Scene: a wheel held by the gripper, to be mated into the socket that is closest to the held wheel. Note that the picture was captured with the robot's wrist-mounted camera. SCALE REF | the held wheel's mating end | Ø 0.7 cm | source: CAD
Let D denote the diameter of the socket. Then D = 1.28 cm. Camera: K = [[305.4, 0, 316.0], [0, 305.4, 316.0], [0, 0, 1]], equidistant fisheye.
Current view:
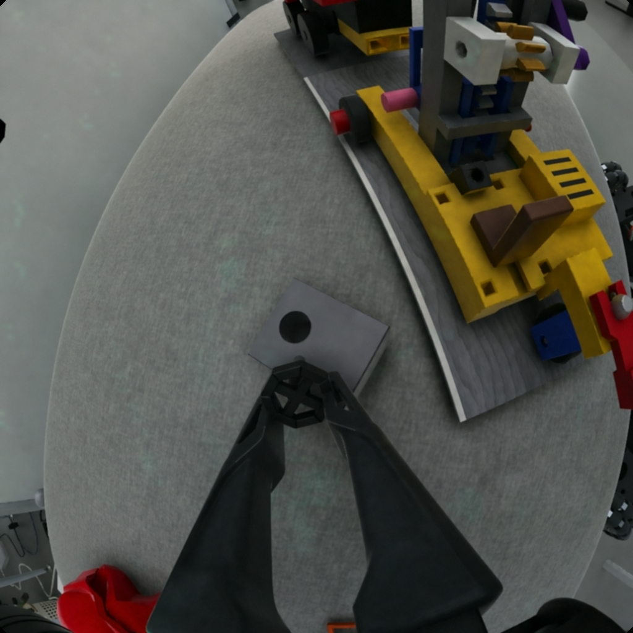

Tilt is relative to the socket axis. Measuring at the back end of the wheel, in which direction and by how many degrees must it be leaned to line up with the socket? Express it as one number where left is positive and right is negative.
+12°
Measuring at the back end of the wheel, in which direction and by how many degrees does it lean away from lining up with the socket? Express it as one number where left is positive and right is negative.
-12°
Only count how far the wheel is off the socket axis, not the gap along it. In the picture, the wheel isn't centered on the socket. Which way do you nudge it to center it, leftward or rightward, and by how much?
Leftward, 2.8 mm
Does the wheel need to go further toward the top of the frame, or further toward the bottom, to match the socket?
Further toward the top
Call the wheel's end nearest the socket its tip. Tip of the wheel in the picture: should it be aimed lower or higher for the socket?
lower
